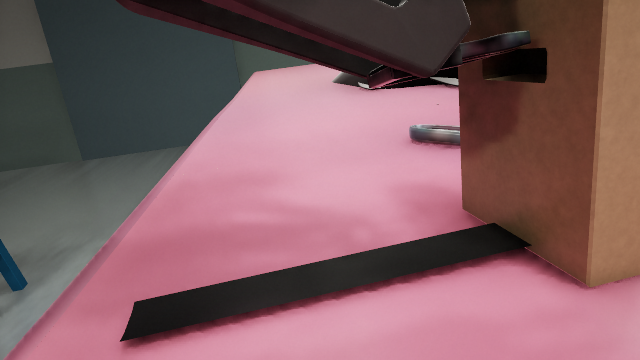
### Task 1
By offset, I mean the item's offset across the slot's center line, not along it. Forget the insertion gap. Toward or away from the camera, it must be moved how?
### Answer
Away from the camera

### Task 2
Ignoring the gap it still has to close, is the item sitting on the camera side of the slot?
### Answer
Yes

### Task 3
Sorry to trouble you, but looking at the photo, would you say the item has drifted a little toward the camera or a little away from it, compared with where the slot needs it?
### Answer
toward

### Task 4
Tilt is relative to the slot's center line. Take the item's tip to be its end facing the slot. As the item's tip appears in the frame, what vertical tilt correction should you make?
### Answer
Tip tilted down

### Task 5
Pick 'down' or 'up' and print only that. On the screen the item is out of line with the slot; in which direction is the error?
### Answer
up

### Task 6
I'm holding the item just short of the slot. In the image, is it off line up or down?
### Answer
up

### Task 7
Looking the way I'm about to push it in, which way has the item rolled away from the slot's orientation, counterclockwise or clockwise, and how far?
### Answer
Counterclockwise, 9°.

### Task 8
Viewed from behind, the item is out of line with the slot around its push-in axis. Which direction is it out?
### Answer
Counterclockwise

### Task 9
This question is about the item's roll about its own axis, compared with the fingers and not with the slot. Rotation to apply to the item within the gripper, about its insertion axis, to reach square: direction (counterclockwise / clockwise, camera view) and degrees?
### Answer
clockwise, 2°

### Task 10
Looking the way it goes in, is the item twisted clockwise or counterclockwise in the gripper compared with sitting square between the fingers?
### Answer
It's twisted counterclockwise in the gripper.

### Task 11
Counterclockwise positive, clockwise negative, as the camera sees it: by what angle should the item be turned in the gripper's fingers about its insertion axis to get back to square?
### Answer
-2°

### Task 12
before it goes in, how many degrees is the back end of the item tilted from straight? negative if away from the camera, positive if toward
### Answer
-2°
